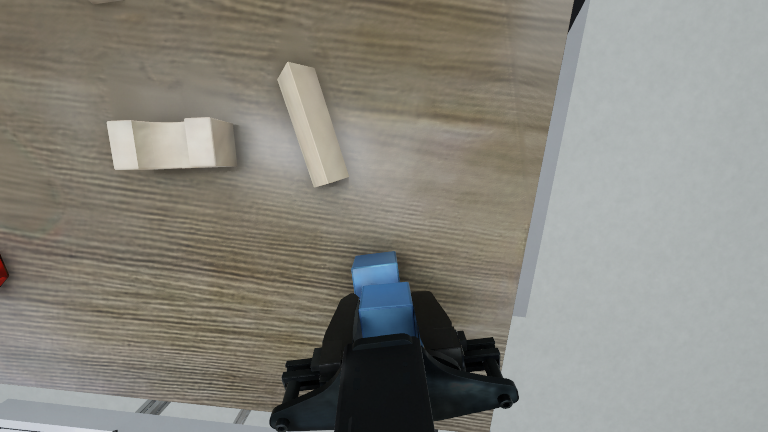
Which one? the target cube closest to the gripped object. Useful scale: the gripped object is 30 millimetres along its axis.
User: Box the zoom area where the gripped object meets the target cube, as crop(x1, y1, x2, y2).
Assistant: crop(320, 240, 460, 380)
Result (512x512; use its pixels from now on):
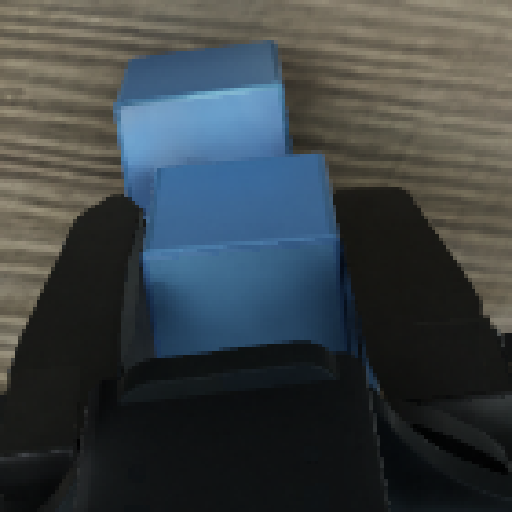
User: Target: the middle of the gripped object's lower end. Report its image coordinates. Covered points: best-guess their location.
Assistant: (247, 233)
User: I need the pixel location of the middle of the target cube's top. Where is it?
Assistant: (208, 176)
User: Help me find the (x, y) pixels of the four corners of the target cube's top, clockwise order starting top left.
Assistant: (110, 103), (284, 82), (304, 247), (135, 268)
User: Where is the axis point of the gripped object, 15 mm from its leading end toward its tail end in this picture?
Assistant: (248, 279)
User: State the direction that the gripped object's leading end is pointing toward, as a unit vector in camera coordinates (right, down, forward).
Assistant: [0.00, -0.22, 0.98]
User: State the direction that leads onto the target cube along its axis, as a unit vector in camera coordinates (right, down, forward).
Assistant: [0.00, -0.16, 0.99]
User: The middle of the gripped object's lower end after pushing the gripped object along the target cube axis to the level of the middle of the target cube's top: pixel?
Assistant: (247, 225)
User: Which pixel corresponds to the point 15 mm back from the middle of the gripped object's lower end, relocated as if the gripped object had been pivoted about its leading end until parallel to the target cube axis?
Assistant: (249, 273)
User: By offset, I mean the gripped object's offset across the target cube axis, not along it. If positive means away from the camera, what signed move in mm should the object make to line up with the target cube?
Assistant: -9 mm
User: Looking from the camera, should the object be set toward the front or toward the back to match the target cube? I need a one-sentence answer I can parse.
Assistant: It should be set toward the front.
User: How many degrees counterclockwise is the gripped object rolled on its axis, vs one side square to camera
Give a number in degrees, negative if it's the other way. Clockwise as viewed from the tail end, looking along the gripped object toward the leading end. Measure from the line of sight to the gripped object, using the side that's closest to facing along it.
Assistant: +5
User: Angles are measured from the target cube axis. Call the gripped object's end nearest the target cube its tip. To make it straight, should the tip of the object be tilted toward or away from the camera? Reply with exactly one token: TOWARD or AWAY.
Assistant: AWAY
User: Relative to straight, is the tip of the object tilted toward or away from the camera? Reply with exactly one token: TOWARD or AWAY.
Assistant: TOWARD
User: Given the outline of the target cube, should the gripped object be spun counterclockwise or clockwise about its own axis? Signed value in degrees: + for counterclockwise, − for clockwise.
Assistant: +1
